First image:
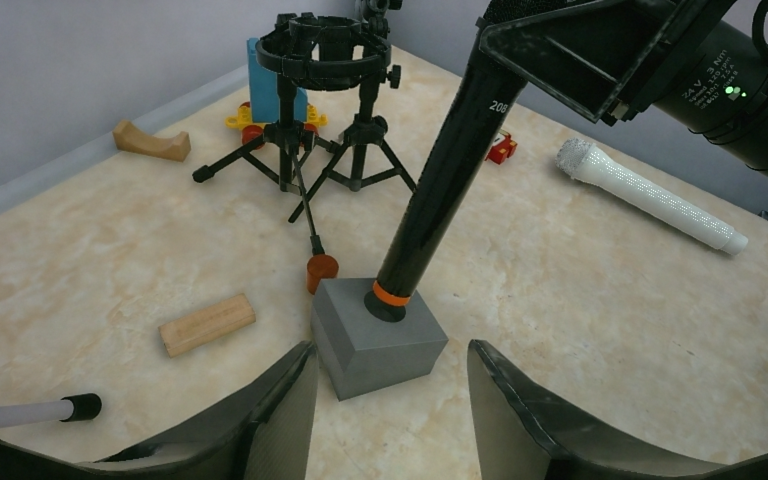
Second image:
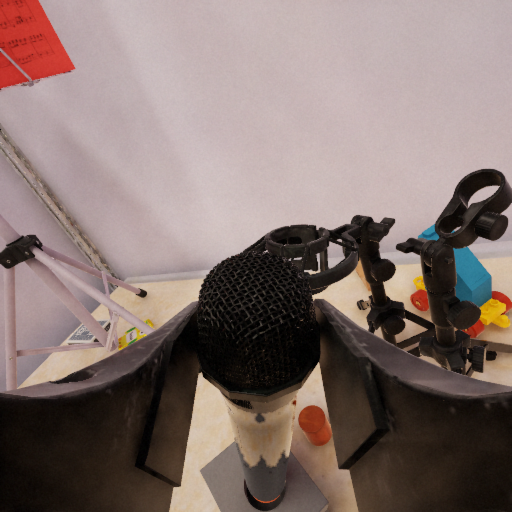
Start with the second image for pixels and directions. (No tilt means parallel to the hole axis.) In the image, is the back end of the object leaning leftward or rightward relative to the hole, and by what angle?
Rightward, 4°
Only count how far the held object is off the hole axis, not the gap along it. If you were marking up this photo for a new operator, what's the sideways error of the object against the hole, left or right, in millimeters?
Right, 1.7 mm
